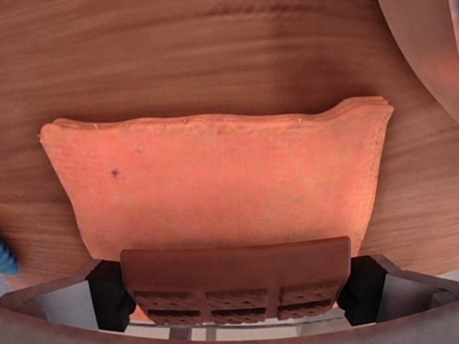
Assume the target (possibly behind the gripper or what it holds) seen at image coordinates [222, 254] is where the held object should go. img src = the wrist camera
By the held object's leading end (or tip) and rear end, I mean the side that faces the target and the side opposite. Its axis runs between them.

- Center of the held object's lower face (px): (237, 276)
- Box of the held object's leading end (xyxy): [118, 234, 351, 298]
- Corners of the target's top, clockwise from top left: (33, 127), (396, 102), (337, 311), (128, 321)
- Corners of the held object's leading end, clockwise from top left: (118, 248), (351, 234), (329, 288), (150, 298)
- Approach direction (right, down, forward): [-0.03, -0.49, 0.87]
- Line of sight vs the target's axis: 49 degrees
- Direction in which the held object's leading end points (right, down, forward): [-0.03, -0.60, 0.80]
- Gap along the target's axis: 10 mm
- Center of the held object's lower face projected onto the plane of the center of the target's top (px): (235, 252)
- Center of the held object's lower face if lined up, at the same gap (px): (222, 277)

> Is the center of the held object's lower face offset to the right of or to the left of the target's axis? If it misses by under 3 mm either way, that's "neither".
Right

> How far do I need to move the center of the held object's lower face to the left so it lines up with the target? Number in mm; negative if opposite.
5

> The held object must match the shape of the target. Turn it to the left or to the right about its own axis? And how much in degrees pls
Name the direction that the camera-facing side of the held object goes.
0 degrees

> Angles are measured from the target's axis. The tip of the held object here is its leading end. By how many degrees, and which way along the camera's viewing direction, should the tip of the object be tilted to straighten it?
8° away from the camera

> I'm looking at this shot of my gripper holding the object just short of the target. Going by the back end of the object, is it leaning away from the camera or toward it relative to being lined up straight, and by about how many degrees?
Away from the camera, 8°
